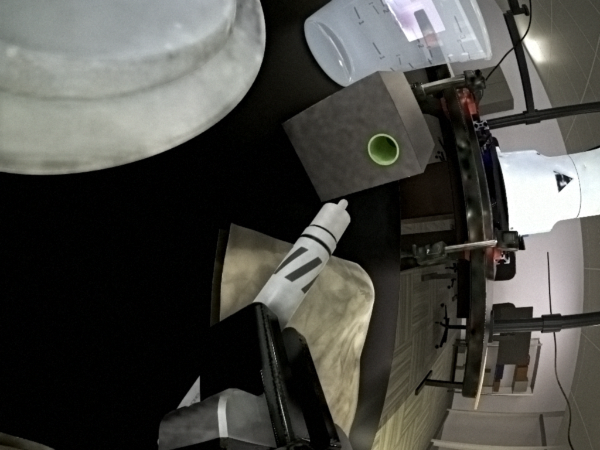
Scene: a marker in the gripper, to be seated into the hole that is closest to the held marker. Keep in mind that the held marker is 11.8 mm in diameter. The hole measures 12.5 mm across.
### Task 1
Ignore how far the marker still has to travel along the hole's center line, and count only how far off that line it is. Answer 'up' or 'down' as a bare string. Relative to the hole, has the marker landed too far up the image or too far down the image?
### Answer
down
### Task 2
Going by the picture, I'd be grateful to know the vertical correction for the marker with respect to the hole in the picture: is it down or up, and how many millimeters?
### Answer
Up, 11.8 mm
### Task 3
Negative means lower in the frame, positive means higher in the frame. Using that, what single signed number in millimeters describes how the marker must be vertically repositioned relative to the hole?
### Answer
+11.8 mm
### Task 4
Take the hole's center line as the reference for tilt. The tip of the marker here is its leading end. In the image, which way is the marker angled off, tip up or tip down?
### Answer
Tip up
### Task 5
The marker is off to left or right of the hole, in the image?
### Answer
Left
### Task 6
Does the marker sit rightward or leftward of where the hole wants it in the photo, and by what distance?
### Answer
Leftward, 3.6 mm
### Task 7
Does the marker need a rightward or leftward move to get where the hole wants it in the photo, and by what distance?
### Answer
Rightward, 3.6 mm
